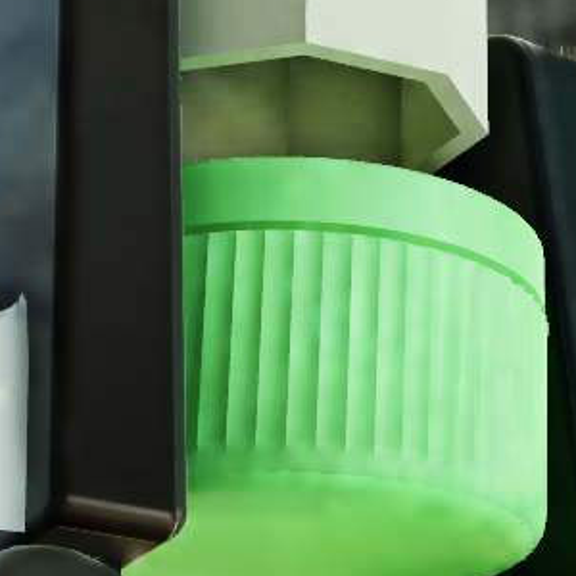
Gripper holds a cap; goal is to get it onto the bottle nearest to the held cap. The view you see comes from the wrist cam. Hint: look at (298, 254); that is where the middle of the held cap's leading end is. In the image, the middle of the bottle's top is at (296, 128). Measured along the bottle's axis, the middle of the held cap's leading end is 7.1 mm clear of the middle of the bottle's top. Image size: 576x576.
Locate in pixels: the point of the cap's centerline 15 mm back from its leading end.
(286, 535)
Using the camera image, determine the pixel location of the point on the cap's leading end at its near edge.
(302, 155)
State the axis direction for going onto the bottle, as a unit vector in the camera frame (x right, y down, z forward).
[0.00, -0.88, 0.47]
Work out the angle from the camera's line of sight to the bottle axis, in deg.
66°
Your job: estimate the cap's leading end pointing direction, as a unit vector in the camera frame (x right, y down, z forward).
[0.00, -0.88, 0.48]
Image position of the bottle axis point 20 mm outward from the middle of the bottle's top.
(281, 491)
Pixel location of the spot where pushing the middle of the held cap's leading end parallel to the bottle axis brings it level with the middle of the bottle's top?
(303, 132)
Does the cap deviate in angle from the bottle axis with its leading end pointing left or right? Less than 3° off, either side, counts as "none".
none
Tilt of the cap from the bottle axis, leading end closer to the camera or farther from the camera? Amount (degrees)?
Farther, 1°
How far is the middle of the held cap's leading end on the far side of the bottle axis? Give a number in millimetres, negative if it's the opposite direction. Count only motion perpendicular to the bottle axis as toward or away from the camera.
0
